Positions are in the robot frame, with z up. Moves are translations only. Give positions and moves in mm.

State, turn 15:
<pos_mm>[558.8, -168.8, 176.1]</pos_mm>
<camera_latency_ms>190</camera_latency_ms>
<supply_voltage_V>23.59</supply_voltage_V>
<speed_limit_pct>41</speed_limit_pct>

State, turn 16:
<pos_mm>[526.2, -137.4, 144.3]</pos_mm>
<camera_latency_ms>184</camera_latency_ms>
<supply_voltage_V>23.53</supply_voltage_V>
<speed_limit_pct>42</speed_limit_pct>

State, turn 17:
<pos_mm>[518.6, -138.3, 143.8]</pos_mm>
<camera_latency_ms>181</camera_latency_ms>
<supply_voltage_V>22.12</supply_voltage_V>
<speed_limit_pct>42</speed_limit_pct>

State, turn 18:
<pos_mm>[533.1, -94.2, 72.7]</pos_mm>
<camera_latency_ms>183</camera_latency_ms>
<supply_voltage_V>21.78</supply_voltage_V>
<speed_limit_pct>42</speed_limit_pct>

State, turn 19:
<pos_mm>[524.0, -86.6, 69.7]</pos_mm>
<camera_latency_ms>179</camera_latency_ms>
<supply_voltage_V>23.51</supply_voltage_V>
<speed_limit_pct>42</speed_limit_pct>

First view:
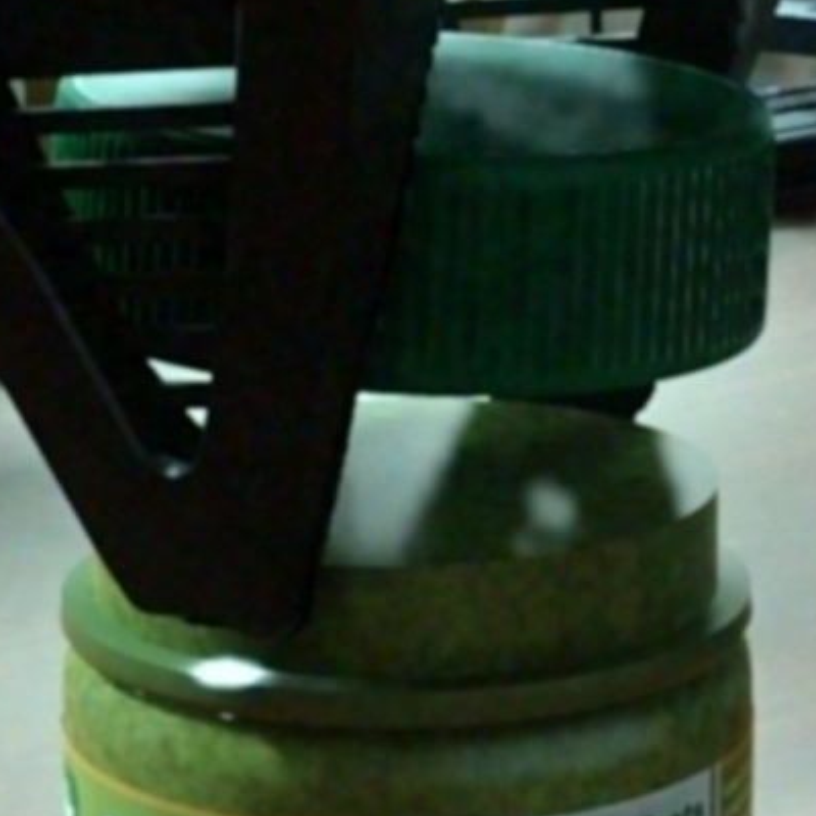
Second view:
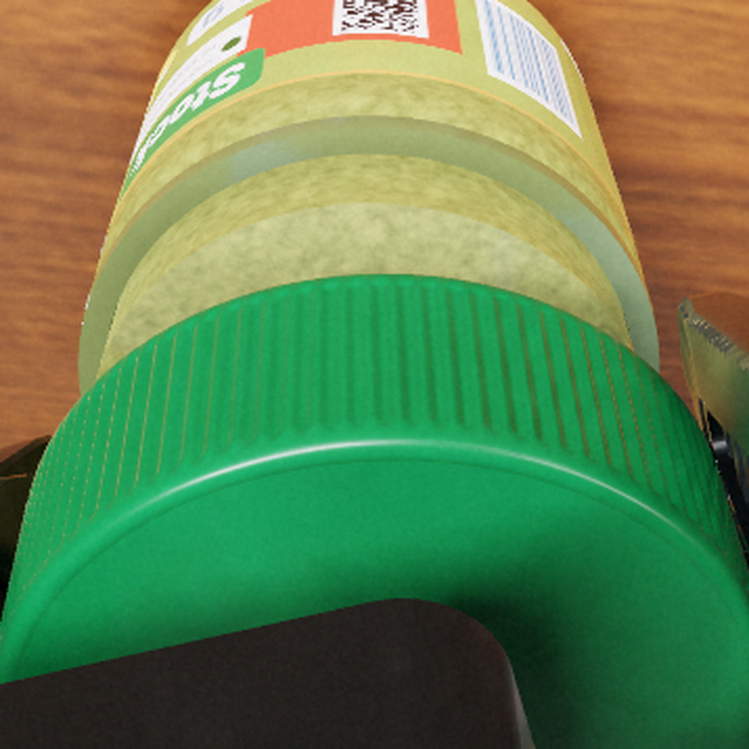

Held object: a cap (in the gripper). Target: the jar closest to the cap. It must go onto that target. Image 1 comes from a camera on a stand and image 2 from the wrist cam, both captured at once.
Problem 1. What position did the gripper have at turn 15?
[558.8, -168.8, 176.1]

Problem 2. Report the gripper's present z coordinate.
69.7 mm

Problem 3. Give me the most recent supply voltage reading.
23.51 V

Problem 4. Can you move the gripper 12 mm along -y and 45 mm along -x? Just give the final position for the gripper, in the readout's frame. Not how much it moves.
[479.0, -98.6, 69.7]
